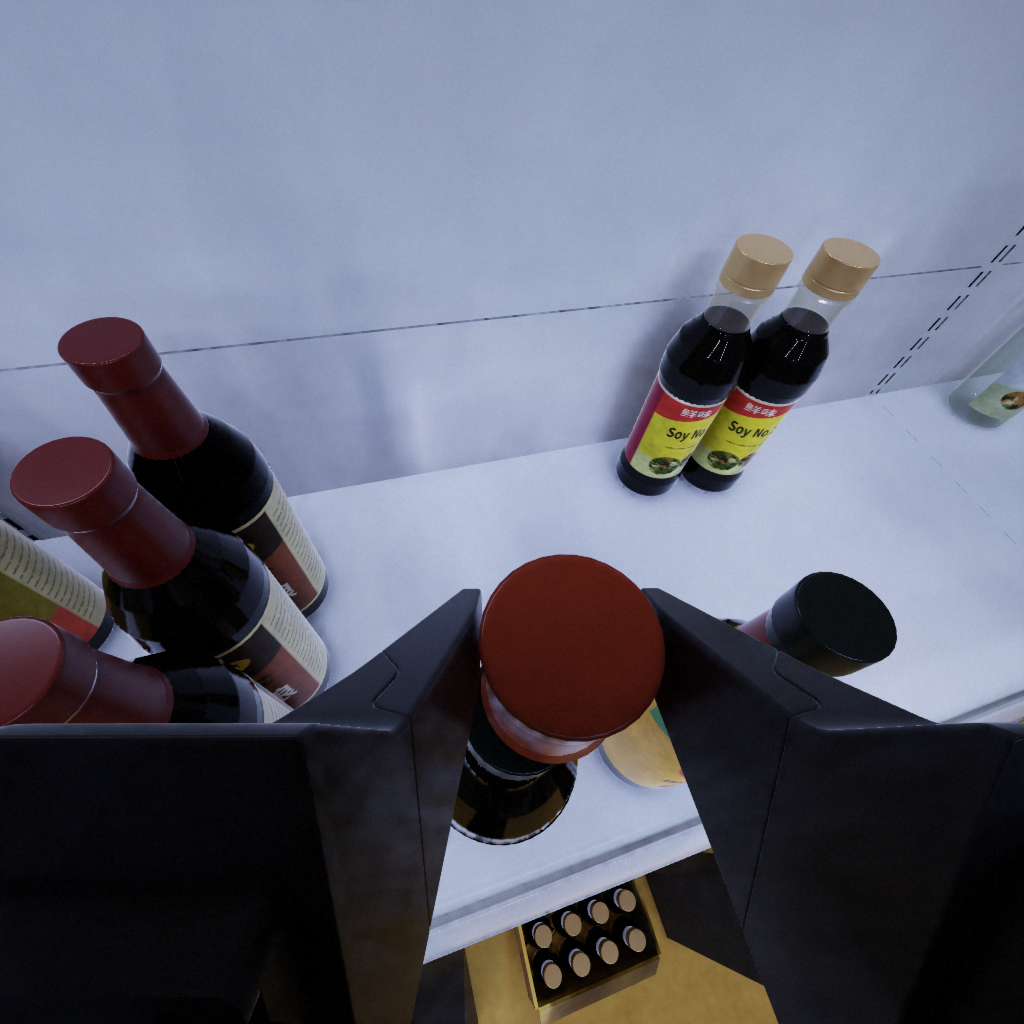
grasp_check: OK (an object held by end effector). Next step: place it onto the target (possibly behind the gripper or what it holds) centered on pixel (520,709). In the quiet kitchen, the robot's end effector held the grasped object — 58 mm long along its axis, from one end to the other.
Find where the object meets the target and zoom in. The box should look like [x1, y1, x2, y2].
[380, 480, 720, 820]
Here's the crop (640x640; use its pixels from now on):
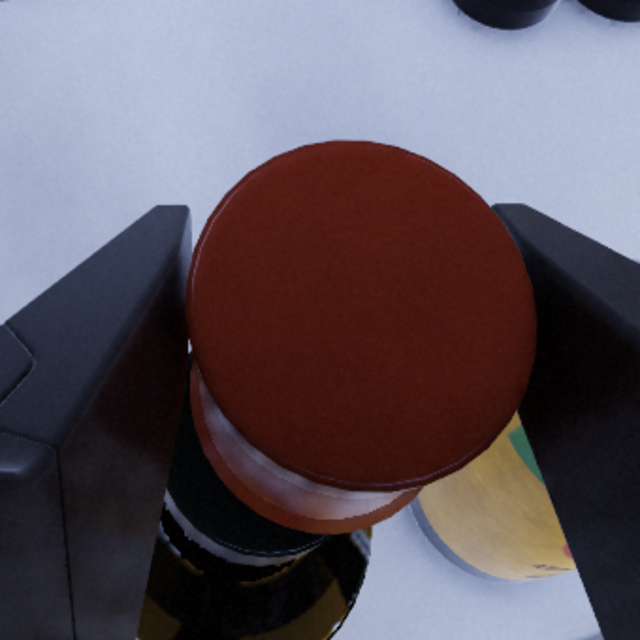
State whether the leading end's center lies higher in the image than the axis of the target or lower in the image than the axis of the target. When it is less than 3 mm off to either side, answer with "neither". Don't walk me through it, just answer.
Higher
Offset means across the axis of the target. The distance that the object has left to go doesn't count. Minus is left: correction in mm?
-7.6 mm
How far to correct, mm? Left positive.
7.6 mm
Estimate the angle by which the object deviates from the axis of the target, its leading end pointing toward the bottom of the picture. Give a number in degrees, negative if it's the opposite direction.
-5
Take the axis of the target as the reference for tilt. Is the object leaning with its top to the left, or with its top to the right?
Top to the left
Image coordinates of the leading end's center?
(320, 387)
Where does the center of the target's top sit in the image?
(265, 432)
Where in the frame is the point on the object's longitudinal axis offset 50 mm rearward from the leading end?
(353, 307)
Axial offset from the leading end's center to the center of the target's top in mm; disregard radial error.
Can't tell exactly from nearly end-on: roughly 0 to 9 mm. A side view would help.
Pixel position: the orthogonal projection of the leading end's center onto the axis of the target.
(269, 422)
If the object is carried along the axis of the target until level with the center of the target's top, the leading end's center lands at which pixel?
(313, 398)
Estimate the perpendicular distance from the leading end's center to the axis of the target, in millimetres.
9.1 mm
